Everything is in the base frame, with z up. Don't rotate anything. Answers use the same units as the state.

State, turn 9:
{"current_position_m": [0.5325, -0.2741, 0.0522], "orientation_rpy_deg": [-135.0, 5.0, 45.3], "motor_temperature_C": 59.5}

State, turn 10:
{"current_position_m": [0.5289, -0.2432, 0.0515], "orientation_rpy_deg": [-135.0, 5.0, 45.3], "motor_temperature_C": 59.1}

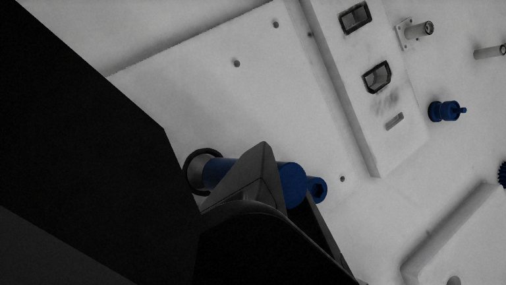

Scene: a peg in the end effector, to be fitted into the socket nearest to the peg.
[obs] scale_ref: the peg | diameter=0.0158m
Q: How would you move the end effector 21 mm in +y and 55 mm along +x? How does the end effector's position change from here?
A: [0.0550, 0.0210, 0.0000]
